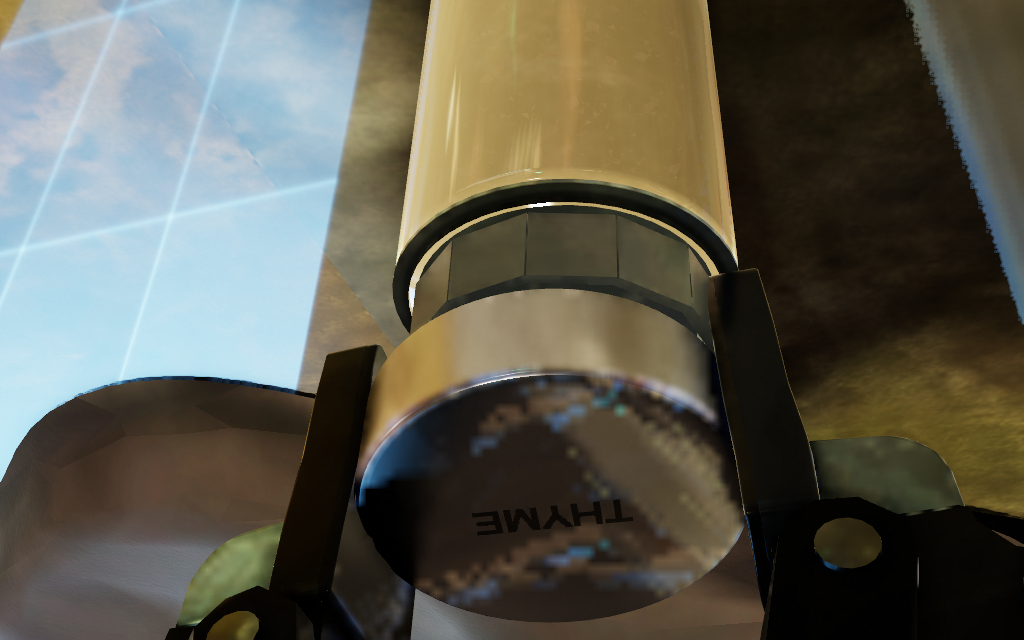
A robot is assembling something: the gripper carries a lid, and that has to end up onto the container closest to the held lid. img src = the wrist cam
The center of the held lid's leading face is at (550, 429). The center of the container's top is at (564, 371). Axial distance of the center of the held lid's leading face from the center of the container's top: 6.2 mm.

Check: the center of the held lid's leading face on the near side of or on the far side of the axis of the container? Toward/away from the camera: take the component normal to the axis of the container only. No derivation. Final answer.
far side
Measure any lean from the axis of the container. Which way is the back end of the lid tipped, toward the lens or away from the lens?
Toward the lens
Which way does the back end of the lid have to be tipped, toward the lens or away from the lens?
Away from the lens
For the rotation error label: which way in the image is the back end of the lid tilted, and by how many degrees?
Right, 2°
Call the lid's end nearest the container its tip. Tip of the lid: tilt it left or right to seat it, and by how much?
Right by 2°
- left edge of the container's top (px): (408, 368)
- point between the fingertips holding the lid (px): (553, 359)
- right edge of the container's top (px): (723, 373)
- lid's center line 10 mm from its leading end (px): (552, 495)
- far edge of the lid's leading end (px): (550, 542)
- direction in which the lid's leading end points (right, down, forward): [0.01, -0.65, 0.76]
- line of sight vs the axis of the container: 57°
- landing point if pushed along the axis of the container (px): (550, 385)
